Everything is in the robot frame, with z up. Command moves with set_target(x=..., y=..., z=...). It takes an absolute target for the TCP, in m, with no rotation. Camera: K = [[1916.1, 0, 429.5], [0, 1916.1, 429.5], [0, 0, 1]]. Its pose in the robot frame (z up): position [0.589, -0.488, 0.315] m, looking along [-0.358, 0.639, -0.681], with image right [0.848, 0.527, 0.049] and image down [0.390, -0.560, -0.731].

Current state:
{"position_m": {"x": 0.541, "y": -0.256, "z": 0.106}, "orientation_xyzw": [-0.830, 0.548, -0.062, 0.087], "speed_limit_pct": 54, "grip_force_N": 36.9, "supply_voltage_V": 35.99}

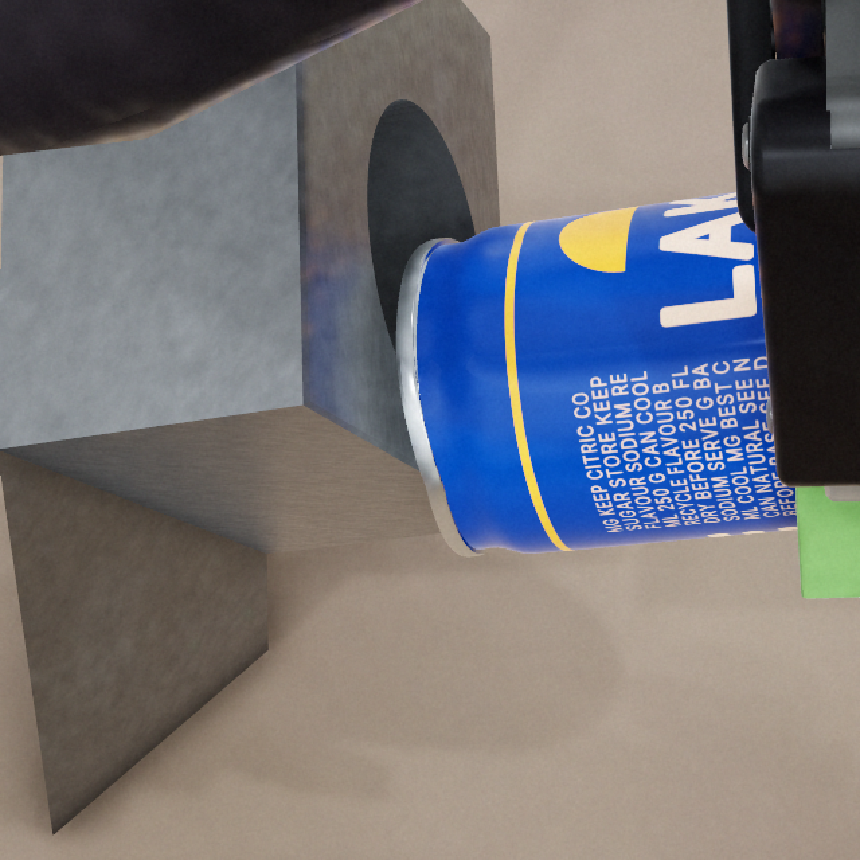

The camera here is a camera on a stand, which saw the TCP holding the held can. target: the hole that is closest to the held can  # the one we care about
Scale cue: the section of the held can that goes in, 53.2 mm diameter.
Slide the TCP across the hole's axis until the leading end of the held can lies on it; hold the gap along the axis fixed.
set_target(x=0.528, y=-0.237, z=0.117)
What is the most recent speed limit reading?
54%
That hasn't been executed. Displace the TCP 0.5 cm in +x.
set_target(x=0.546, y=-0.256, z=0.106)
